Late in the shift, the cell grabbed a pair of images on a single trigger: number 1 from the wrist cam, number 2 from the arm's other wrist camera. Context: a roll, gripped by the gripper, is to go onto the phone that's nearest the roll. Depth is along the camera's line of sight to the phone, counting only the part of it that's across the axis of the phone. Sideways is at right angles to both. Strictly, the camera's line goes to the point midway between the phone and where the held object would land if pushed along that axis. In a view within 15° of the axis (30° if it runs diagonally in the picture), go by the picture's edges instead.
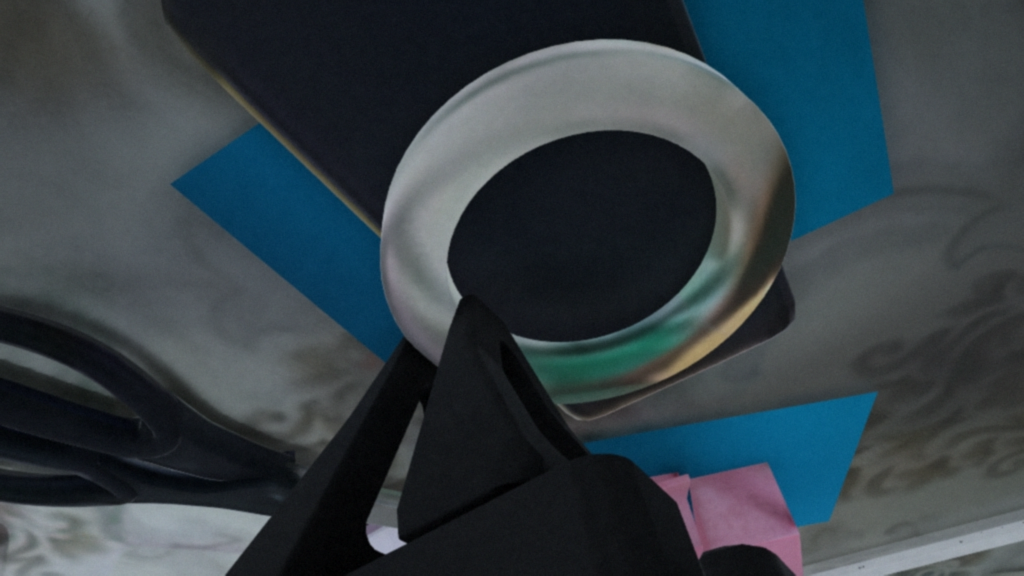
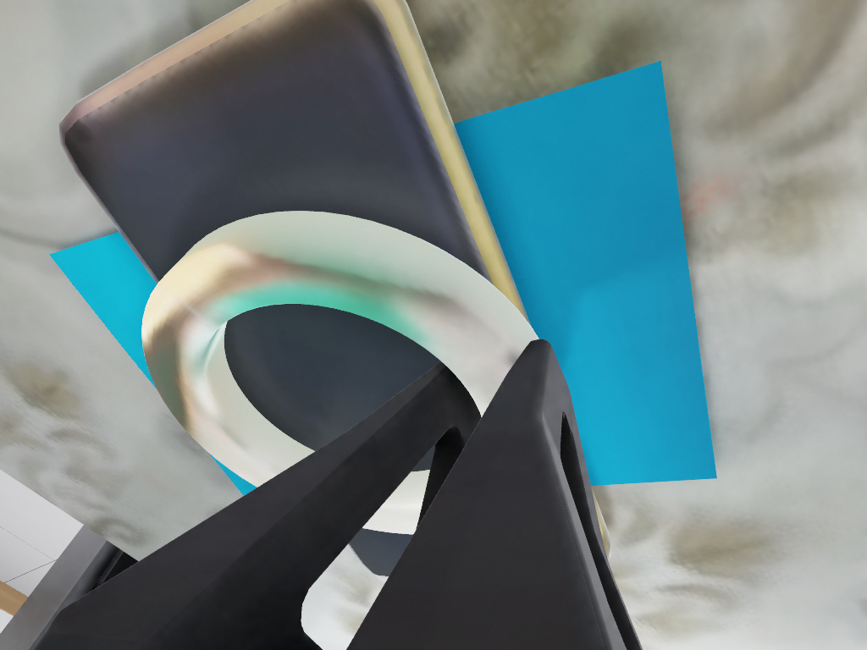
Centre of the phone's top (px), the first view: [567, 207]
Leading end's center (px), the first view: [582, 242]
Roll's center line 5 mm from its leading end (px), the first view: [586, 254]
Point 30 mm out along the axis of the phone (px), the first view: [591, 294]
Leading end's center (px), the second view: [354, 387]
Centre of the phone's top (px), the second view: [371, 390]
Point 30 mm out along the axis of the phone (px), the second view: [331, 491]
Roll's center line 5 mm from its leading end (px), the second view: [347, 403]
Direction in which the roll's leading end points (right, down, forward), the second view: [0.23, -0.65, 0.72]
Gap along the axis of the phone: 6.1 mm
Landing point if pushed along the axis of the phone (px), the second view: [362, 370]
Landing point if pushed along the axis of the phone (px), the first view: [577, 226]

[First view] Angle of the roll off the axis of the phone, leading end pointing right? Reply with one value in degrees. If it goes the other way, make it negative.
-2.5

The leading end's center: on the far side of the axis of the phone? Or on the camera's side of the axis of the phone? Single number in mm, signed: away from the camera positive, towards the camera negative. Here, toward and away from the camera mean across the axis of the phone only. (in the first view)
6.6

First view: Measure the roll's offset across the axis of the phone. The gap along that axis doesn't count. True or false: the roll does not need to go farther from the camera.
True

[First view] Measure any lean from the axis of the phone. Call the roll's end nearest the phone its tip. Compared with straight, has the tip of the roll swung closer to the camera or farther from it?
farther

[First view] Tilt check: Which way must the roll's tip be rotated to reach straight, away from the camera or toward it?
The tip must be rotated 3.7° toward the camera.
